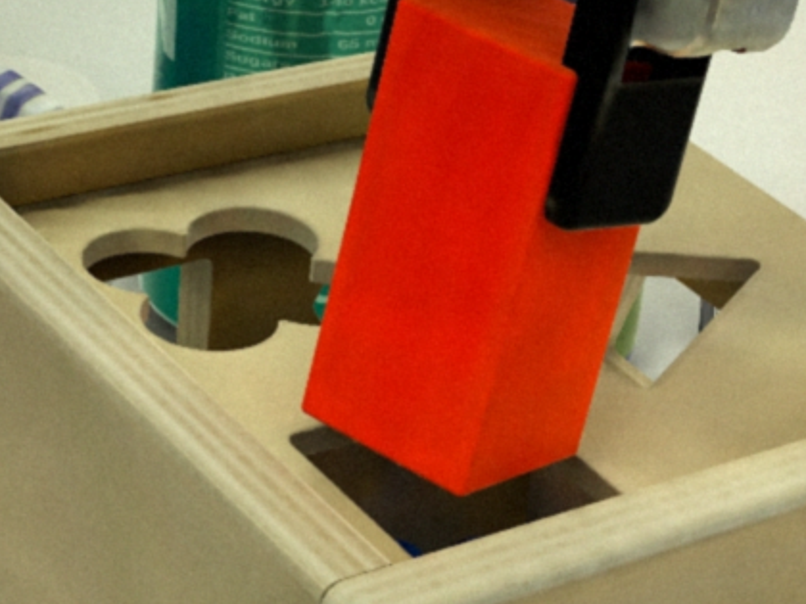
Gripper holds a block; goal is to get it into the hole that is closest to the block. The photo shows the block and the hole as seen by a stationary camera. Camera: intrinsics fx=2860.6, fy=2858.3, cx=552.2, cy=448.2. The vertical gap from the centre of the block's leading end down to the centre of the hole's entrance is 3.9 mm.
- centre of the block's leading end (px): (439, 434)
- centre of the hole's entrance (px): (456, 468)
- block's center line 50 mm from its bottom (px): (528, 98)
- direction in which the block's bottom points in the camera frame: [-0.25, 0.89, 0.39]
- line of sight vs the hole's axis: 58 degrees
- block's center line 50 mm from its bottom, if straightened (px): (474, 108)
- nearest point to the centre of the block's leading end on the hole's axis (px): (459, 444)
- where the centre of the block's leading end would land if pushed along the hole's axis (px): (436, 458)
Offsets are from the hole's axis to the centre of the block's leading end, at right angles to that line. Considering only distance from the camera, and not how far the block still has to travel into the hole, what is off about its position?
It is too far from the camera
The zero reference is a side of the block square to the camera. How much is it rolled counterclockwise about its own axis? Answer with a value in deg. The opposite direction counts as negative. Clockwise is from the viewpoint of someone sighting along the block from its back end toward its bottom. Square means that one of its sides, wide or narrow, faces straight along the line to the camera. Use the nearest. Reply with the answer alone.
-31
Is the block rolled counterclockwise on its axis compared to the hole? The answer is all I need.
yes
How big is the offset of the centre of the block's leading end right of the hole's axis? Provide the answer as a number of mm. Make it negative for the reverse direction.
-2.9
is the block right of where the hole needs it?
no
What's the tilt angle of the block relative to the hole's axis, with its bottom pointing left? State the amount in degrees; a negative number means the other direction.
8
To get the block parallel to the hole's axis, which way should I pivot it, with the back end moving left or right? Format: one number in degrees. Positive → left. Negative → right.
8
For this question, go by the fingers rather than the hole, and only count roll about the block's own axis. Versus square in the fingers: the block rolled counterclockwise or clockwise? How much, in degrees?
counterclockwise, 11 degrees
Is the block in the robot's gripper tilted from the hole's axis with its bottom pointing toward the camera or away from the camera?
toward
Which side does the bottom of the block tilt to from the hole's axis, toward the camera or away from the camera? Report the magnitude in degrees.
toward, 8 degrees
